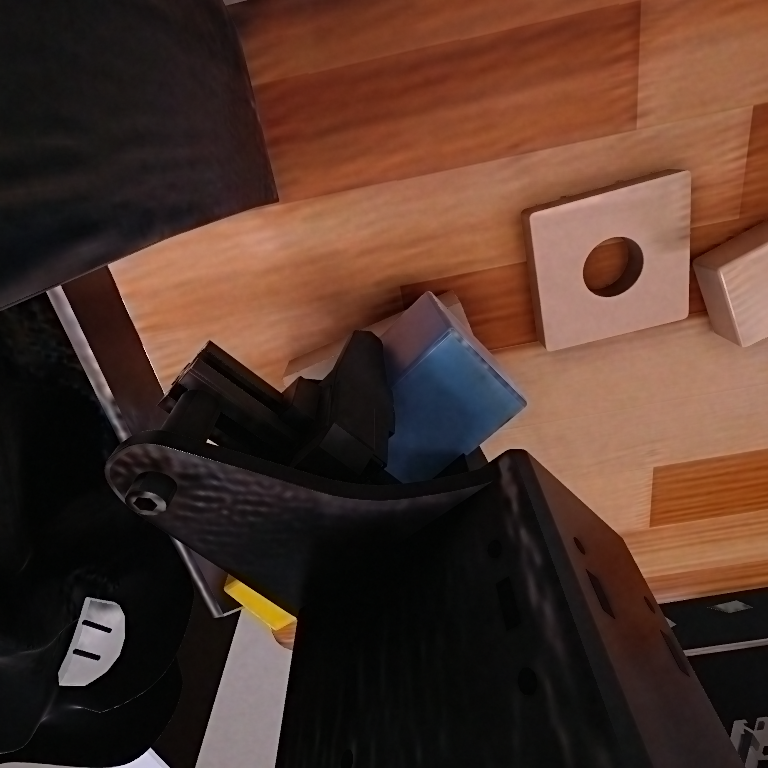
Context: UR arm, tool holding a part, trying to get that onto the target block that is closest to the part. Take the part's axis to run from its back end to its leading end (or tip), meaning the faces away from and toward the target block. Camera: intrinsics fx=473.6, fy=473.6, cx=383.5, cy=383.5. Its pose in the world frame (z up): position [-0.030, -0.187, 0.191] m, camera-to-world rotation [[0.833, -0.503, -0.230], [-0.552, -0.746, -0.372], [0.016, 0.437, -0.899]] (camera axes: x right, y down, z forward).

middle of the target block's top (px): (387, 380)
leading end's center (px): (386, 394)
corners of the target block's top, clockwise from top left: (280, 377), (461, 301), (492, 383), (322, 449)
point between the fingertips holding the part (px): (390, 401)
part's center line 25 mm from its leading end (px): (396, 442)
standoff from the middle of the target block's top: 10.4 mm
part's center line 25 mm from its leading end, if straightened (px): (388, 441)
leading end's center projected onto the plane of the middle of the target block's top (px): (385, 379)
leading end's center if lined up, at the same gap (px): (387, 395)
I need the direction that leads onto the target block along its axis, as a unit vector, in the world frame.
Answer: [0.00, 0.00, -1.00]
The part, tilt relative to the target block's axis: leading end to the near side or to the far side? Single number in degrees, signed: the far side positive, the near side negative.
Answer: -1.5
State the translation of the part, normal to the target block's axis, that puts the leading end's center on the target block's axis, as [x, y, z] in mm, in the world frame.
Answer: [0.2, -0.6, 0.0]
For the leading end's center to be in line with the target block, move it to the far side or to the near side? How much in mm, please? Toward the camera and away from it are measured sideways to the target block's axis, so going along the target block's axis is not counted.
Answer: far side, 0.4 mm
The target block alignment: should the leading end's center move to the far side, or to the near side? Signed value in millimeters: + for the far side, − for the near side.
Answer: 0.4
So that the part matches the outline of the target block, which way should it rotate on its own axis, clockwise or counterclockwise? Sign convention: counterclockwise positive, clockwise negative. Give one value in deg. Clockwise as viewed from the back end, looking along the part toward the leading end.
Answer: -21.3
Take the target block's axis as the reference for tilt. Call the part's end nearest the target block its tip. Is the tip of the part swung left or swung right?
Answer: It's swung left.
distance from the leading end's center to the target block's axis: 0.7 mm
